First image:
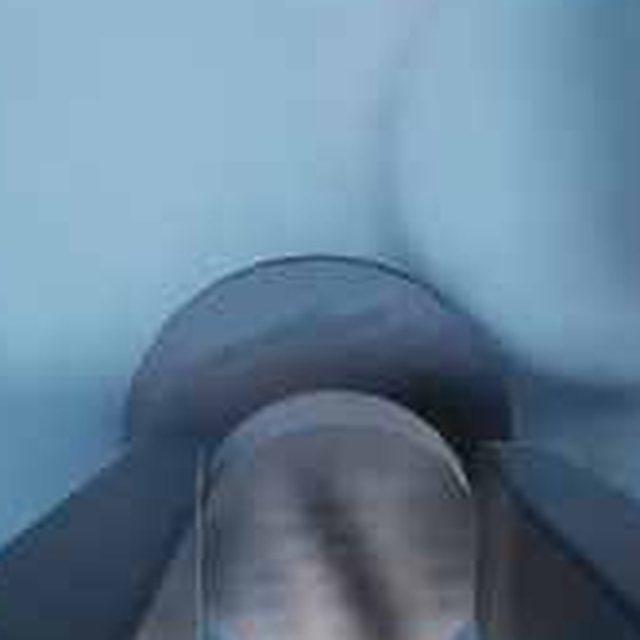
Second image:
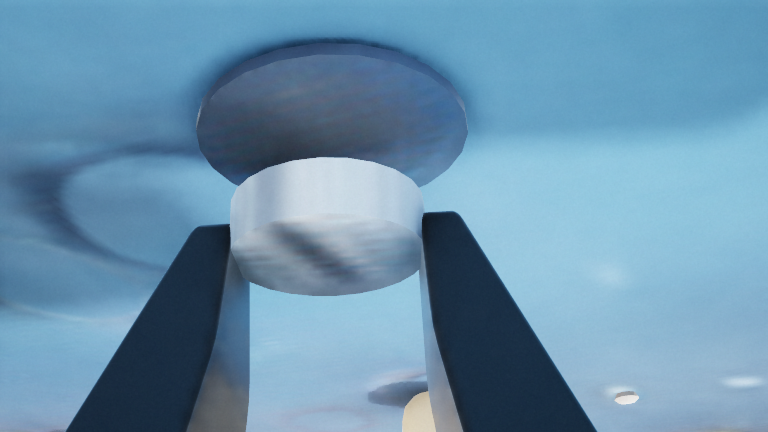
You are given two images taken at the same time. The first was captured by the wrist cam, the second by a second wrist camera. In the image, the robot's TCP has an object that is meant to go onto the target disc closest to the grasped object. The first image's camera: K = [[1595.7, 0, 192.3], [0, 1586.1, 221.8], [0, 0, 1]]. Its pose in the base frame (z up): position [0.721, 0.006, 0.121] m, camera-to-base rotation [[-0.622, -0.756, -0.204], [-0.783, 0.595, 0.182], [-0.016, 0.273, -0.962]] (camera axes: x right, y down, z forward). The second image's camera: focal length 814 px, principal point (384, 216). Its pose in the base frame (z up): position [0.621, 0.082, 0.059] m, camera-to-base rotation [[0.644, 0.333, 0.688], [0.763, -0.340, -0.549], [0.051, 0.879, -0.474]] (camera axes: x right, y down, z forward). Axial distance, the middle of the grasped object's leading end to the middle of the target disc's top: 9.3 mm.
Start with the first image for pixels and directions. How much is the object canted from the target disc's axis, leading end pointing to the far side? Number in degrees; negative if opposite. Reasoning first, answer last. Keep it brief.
Leading end at (332, 522)
10 mm back along its center line: (343, 589)
If it were straight, that would be at (342, 591)
The difference has a component of 2.2 px to the near side
At about 13.76 px/mm, that's 2.2 / 13.76 = 0.2 mm
Its tail end leans asin(0.2 / 10) = 1° that way, so its leading end points to the far side
So: 1
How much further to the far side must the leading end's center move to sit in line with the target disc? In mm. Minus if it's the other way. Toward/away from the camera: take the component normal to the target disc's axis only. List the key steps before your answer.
The first image: leading end at (332, 522), target disc at (316, 446)
The second image: leading end at (328, 207), target disc at (333, 141)
Let g be the gap along the axis, d the offset away from the first image's camera, and s the offset to the right in the first image
s ≈ 0.3 mm
In the first image it looks 5.5 mm out along the axis: 0.41 g + 0.91 d = 5.5
In the second image it looks 6.8 mm out along the axis: 0.83 g - 0.54 d + 0.12 s = 6.8
Solving: g = 9.3 mm, d = 1.8 mm
So: -1.8
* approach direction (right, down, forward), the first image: [0.02, -0.27, 0.96]
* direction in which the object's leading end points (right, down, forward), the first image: [0.01, -0.26, 0.97]
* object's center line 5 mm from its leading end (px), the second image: (329, 251)
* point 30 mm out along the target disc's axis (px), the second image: (340, 408)
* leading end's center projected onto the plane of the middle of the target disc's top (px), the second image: (326, 133)
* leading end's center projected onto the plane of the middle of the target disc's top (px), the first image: (324, 467)
